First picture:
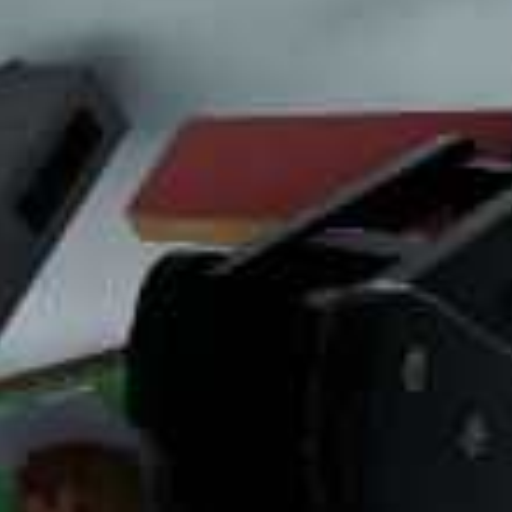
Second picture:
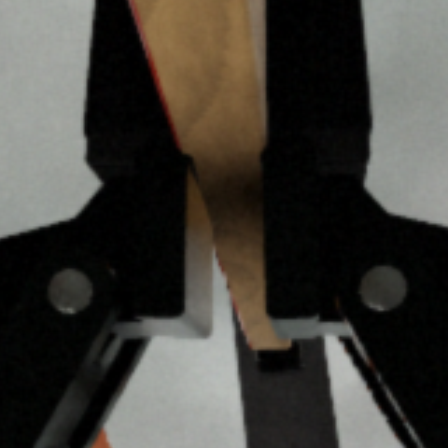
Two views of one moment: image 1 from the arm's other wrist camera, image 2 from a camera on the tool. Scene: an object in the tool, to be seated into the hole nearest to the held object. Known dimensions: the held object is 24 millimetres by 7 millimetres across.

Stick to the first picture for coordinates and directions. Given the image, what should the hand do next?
Swing the object's back end 3° down in the image, pivoting on its leading end. Twist it 6° counterclockwise, as seen from its back end. Then guide it straight in.

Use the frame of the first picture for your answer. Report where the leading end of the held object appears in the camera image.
(162, 177)

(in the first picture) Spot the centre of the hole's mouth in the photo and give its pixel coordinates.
(60, 169)

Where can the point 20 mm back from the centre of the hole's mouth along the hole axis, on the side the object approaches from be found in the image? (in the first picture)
(138, 176)

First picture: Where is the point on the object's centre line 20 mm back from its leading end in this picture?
(258, 179)

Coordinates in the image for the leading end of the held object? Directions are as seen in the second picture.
(270, 284)

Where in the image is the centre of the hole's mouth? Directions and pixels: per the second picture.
(273, 310)

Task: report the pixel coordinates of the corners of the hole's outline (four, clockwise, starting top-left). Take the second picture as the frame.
(244, 253), (287, 248), (303, 368), (258, 373)

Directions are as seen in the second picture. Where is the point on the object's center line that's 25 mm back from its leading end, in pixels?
(262, 240)

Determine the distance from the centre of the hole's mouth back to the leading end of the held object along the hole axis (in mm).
25.6

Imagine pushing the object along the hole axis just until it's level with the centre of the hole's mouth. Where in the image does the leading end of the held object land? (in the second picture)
(273, 309)

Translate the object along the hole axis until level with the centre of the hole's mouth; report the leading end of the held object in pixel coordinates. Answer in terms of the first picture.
(61, 167)
